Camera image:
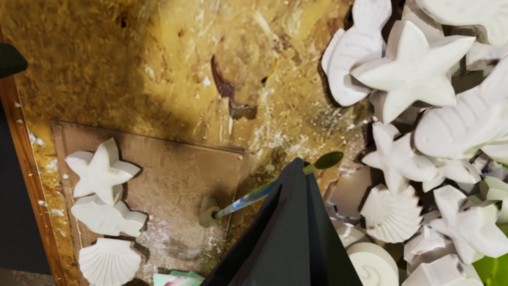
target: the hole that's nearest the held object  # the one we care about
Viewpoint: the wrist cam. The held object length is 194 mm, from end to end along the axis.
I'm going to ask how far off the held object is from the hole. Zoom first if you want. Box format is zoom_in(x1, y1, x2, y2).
zoom_in(160, 186, 260, 286)
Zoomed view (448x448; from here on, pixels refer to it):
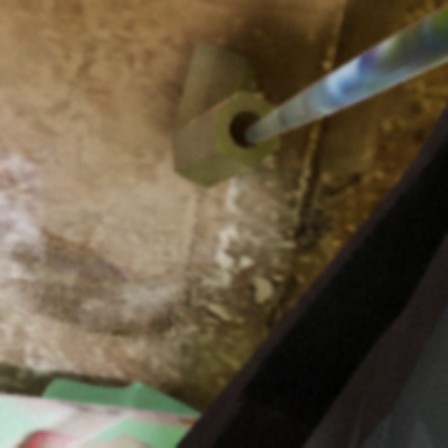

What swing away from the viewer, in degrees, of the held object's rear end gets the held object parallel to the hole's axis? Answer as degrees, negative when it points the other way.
6

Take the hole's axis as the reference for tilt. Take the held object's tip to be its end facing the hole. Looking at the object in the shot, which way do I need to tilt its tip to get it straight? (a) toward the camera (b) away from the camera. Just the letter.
a
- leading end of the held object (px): (253, 134)
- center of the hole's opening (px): (246, 129)
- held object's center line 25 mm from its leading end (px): (284, 119)
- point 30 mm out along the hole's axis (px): (297, 103)
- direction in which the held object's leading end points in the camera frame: [-0.36, 0.34, 0.87]
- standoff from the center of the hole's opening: 2.5 mm
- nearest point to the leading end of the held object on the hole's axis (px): (250, 127)
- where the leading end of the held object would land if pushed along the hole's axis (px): (249, 136)
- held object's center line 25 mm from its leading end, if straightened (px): (295, 113)
